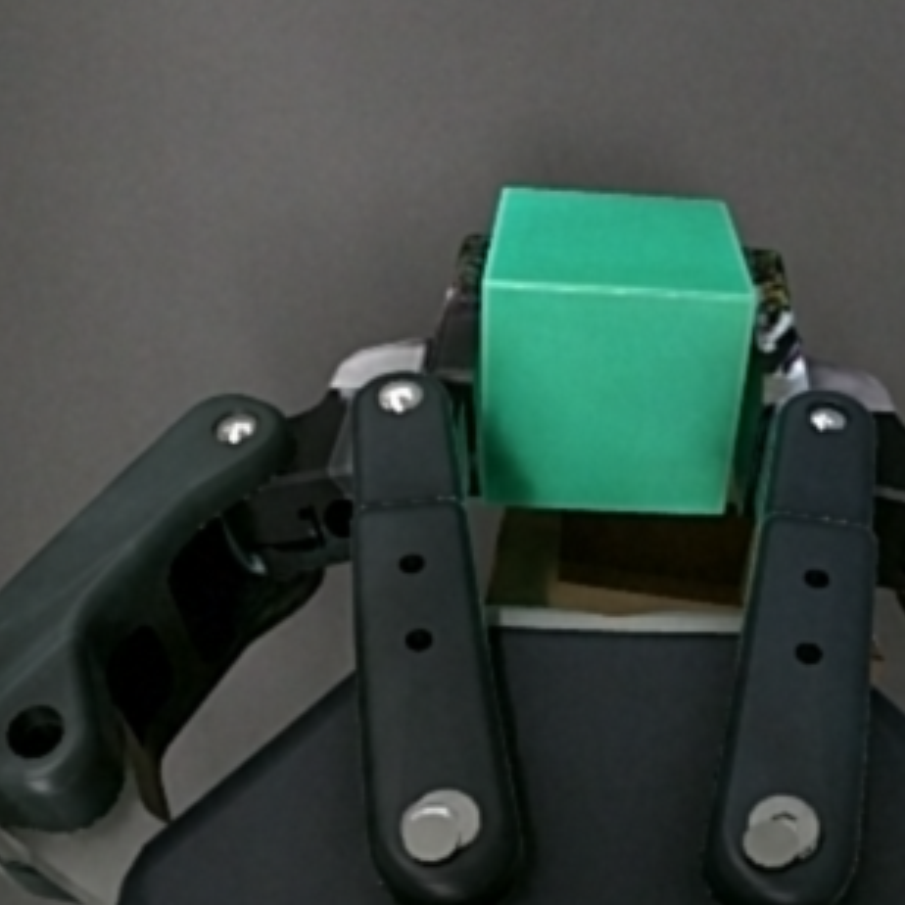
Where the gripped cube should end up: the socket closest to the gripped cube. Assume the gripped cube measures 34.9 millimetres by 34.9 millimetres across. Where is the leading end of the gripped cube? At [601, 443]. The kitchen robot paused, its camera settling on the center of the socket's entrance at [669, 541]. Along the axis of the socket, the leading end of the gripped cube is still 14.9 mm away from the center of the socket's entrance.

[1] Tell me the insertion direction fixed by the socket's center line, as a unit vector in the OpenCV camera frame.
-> [-0.20, 0.95, 0.26]
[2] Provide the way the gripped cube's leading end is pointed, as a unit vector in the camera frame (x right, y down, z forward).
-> [-0.10, 0.89, 0.44]
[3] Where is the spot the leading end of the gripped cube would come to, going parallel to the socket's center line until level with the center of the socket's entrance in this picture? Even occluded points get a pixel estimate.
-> [584, 526]
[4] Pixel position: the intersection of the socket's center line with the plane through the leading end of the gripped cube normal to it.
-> [688, 459]
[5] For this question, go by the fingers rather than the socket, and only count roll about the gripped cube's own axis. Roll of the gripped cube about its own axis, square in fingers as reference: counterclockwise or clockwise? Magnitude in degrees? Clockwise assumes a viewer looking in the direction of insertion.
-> 1.8° counterclockwise
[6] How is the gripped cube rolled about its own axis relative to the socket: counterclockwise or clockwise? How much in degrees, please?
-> 2.1° counterclockwise
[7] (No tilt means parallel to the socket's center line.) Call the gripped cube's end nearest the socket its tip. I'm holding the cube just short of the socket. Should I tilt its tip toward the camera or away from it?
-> Toward the camera.
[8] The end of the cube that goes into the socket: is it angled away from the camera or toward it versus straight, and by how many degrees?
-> Away from the camera, 11.2°
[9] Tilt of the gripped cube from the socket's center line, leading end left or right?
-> right
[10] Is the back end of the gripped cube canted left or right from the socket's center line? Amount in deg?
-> 5.0° left
